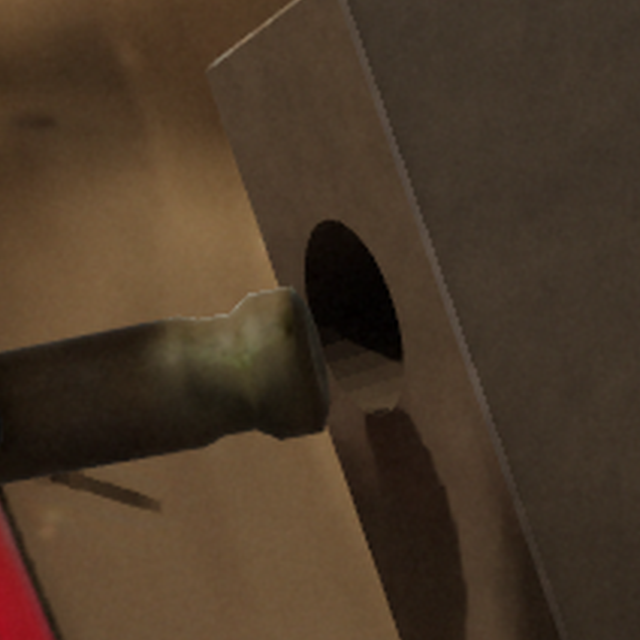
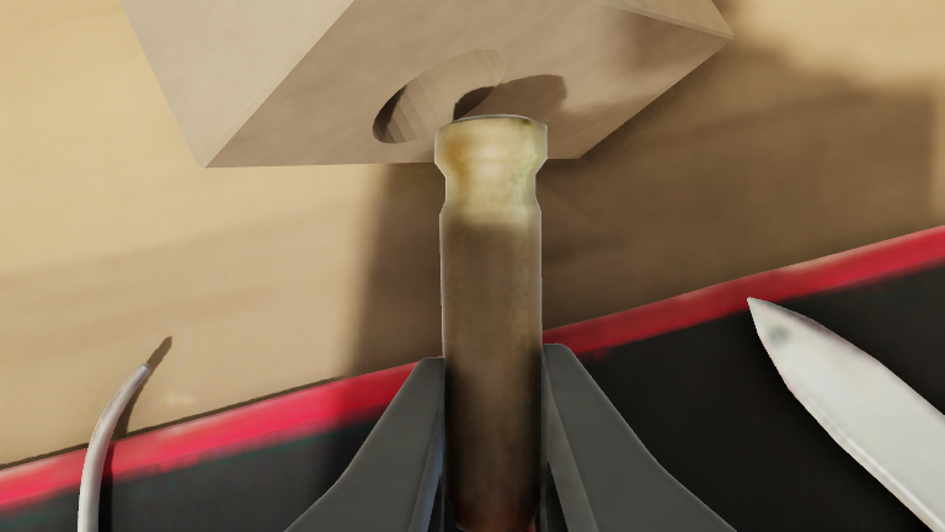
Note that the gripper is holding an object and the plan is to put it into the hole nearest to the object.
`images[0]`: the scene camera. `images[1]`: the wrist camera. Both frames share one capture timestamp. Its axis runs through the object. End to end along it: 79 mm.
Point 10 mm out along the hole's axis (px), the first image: [258, 347]
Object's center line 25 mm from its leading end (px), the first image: [56, 416]
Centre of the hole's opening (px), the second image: [440, 99]
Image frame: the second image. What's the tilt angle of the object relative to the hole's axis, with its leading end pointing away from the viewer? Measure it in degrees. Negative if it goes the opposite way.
-8
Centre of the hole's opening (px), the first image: [353, 317]
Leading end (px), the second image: [490, 121]
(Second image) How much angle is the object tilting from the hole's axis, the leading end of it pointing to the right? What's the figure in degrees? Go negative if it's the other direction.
26
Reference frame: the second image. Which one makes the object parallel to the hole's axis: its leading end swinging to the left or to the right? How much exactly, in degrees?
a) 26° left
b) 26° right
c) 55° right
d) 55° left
a
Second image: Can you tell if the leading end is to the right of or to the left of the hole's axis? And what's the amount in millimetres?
Right, 4.3 mm
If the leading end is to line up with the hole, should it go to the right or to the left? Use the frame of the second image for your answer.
Left
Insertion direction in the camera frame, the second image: [-0.46, -0.86, 0.22]
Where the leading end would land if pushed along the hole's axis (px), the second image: [469, 84]
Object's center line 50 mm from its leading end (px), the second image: [507, 507]
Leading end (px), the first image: [318, 356]
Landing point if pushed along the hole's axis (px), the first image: [375, 338]
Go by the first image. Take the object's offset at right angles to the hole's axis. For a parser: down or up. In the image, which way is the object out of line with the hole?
down
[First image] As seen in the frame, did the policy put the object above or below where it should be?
Below
